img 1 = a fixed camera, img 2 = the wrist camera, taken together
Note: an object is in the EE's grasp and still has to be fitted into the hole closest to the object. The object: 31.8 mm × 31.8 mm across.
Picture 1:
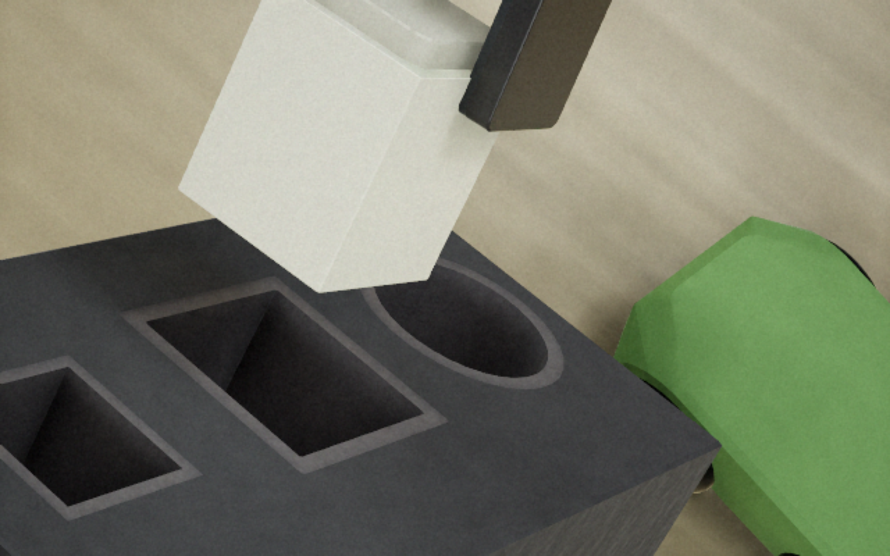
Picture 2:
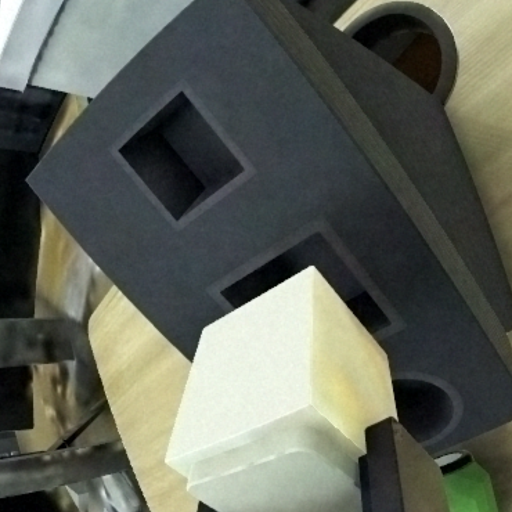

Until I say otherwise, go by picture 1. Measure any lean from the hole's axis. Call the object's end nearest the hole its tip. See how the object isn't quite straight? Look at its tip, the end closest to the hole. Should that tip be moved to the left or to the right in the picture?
Left
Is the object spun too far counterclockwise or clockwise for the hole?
Clockwise
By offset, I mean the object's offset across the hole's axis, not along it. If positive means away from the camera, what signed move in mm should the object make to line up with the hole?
+3 mm
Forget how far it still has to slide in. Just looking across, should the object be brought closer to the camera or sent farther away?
farther away
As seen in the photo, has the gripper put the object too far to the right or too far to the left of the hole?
It has put it too far to the left.
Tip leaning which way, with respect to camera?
Toward the camera.
